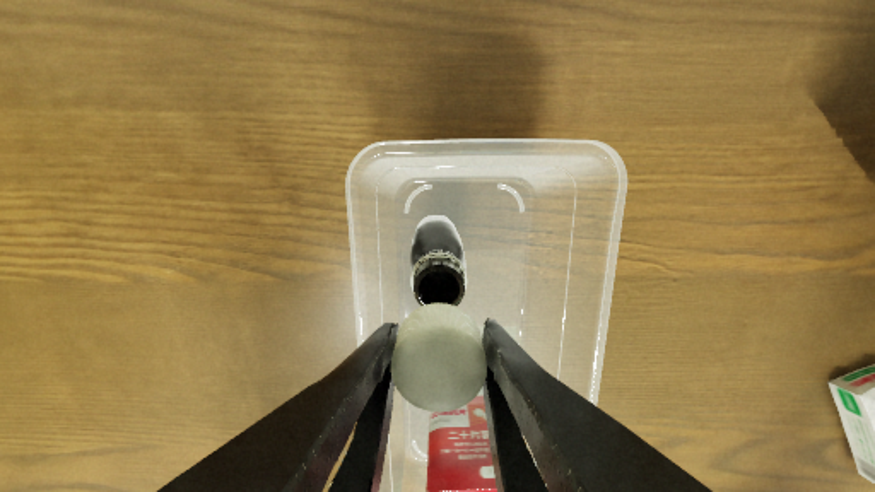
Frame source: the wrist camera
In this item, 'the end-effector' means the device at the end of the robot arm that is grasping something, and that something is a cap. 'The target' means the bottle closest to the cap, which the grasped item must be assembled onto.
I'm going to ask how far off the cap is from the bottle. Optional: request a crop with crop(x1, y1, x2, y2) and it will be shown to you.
crop(330, 250, 510, 430)
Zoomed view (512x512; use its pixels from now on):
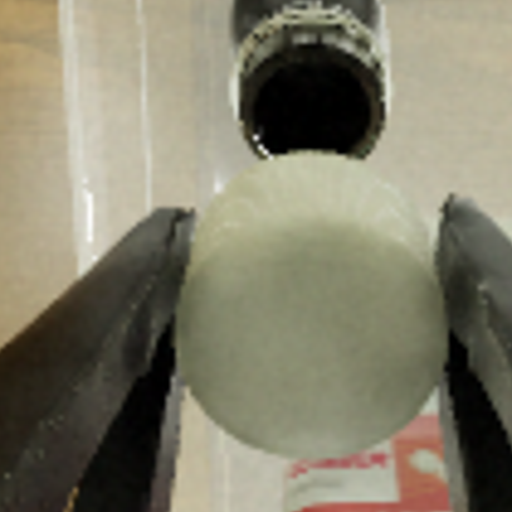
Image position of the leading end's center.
[311, 263]
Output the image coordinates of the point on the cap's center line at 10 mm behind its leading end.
[311, 312]
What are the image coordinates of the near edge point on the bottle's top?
[310, 43]
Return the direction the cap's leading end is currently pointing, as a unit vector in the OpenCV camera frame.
[0.01, -0.19, 0.98]
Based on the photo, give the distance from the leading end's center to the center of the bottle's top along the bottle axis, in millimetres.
33.0
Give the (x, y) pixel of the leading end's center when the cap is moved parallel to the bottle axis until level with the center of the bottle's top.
[309, 150]
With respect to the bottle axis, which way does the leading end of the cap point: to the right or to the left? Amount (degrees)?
1° right
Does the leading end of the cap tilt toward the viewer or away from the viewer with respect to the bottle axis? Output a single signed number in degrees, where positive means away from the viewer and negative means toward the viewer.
2
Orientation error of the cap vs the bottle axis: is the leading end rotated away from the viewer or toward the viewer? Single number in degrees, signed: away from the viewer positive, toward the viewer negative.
2
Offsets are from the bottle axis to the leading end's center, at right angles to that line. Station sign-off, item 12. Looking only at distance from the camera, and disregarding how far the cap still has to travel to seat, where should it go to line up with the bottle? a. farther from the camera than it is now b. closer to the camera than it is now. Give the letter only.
b
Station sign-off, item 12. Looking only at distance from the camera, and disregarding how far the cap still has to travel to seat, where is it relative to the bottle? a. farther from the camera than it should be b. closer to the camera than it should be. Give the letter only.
a
